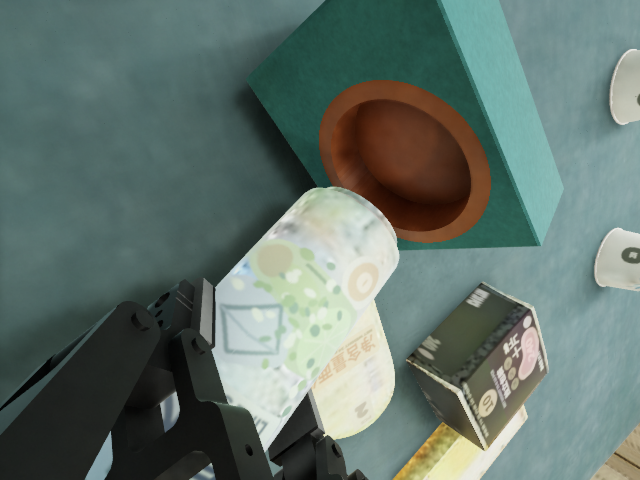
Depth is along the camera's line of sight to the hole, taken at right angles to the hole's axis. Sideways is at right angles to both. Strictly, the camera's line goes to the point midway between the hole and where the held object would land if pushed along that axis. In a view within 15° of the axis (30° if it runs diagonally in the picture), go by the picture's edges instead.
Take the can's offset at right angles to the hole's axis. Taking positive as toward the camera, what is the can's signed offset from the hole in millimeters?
-33.1 mm
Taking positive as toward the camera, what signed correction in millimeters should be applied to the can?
+33.1 mm
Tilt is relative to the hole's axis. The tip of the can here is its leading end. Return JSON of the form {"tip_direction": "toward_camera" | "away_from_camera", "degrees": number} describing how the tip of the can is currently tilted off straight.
{"tip_direction": "toward_camera", "degrees": 9}
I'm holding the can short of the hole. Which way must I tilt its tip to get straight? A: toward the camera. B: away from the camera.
B
